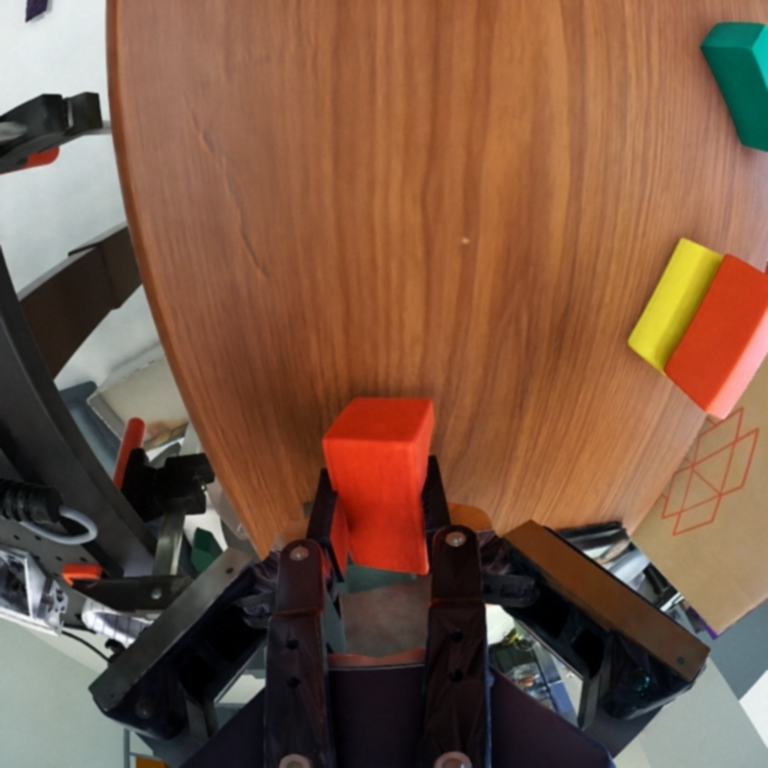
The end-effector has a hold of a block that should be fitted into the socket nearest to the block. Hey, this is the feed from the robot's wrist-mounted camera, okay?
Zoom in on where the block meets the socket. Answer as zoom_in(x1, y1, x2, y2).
zoom_in(260, 350, 570, 660)
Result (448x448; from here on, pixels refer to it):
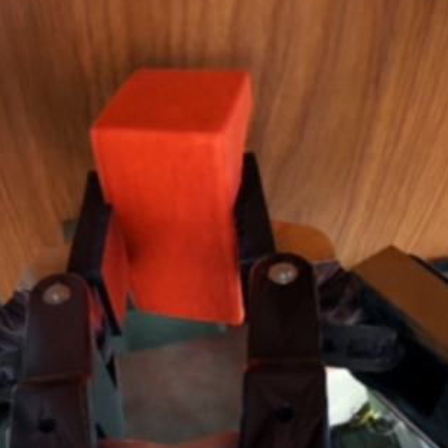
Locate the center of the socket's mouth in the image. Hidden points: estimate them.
x=160, y=295
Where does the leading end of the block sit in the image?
x=201, y=281
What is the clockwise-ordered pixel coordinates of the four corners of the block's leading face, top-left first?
x=167, y=240, x=262, y=250, x=241, y=328, x=134, y=312
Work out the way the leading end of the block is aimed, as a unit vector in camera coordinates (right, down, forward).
[0.12, 0.91, 0.40]
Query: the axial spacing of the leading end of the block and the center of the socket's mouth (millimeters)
7 mm
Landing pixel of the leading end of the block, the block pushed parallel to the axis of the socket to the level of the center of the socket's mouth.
x=202, y=293
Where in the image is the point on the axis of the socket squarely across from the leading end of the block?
x=157, y=283
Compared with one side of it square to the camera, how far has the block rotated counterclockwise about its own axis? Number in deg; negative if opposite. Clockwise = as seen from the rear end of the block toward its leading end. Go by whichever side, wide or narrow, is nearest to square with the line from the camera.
-21
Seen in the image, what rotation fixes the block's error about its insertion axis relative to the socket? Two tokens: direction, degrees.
anticlockwise 27
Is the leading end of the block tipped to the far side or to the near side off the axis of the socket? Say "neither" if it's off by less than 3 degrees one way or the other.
near side
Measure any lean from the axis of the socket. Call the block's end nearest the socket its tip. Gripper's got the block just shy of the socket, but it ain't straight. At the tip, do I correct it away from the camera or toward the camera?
Away
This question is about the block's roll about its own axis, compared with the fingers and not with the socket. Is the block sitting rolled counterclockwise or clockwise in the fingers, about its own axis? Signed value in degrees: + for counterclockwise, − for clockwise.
-17
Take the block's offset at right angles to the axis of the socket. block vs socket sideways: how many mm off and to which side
12 mm, right
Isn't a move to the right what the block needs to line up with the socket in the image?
No
